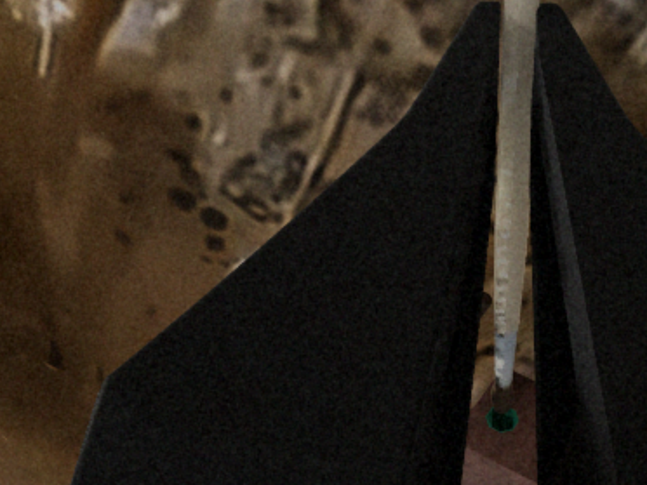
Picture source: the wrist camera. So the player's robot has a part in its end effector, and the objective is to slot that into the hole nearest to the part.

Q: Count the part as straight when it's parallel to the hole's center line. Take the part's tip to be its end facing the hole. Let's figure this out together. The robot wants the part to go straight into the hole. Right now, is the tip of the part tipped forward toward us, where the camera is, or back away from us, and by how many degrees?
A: Back away from us, 2 degrees.

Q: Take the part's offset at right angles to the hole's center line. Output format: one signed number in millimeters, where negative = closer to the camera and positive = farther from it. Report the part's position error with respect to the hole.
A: 2.8
